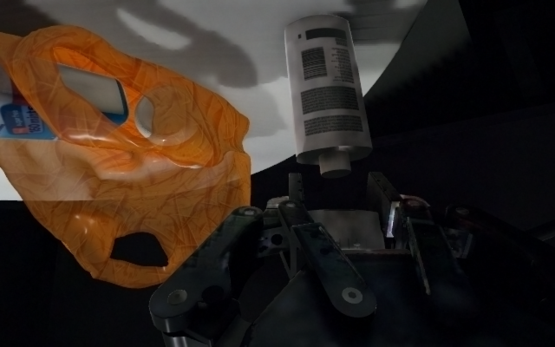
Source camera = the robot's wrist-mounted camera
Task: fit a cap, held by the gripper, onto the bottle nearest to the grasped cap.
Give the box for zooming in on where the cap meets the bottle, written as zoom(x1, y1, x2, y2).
zoom(280, 160, 390, 270)
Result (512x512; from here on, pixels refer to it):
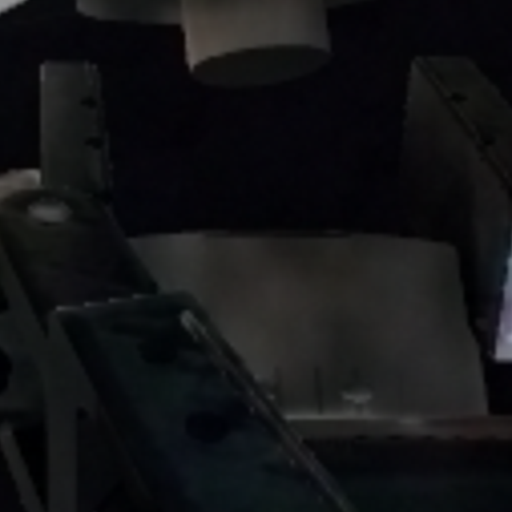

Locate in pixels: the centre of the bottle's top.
[260, 67]

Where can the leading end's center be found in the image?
[266, 265]

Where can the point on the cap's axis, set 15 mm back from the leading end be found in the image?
[275, 388]

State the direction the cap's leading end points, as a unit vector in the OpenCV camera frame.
[0.02, -0.91, 0.42]

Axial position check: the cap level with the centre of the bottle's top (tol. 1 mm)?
No

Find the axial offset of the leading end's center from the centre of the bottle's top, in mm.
25.3 mm

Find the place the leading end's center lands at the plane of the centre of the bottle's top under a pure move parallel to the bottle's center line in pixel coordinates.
[239, 70]

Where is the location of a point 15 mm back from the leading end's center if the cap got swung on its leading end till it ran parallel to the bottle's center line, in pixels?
[282, 389]

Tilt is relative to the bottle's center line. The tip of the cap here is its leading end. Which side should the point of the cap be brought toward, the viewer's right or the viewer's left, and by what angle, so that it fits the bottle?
The viewer's left, 3°

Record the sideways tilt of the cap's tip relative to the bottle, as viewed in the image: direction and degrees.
Right, 3°

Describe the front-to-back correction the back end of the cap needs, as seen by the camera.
Leaning away from the camera
